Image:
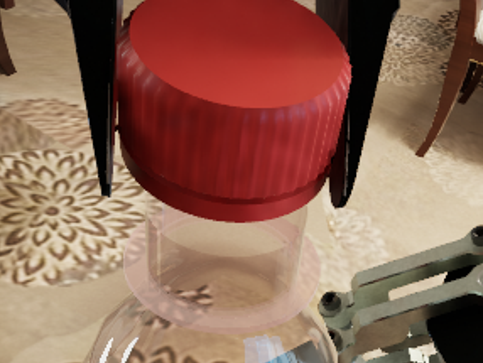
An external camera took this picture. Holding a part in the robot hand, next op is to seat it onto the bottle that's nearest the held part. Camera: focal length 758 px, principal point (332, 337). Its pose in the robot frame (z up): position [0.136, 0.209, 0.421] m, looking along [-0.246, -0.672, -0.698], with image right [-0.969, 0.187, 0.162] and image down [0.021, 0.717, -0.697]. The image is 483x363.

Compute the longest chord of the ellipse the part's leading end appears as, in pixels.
213
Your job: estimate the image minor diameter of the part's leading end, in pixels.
137
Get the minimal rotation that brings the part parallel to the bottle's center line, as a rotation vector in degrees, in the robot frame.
[8, 0, 0]
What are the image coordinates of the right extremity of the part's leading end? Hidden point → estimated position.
(330, 161)
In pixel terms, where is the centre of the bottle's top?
(224, 257)
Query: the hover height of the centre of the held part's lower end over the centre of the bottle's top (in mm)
21
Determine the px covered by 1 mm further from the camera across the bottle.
3.9
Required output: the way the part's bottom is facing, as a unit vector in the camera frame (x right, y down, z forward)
[-0.19, 0.59, 0.79]
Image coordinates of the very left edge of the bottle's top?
(123, 248)
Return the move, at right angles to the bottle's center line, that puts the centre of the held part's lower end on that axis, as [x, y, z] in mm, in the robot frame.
[-0.8, 0.0, 0.0]
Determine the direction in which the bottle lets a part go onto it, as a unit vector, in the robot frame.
[0.00, 0.00, -1.00]
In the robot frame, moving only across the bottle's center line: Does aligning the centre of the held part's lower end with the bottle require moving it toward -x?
Yes
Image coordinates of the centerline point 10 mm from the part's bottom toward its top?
(234, 89)
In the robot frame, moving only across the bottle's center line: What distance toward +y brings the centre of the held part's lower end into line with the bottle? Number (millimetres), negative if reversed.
0
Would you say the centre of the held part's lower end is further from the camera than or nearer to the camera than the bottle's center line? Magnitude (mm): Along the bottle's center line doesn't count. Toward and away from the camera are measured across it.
0 mm
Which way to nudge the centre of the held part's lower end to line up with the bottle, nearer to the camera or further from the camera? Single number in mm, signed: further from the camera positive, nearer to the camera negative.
0
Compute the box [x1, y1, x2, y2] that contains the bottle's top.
[123, 199, 320, 325]
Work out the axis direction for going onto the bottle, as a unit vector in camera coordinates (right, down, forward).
[-0.16, 0.70, 0.70]
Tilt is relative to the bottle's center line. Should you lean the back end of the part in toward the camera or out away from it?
away
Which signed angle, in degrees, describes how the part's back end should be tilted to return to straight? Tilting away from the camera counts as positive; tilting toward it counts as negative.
+8°
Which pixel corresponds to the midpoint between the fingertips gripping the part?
(232, 202)
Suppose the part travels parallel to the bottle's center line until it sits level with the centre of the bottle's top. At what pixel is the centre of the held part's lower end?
(219, 257)
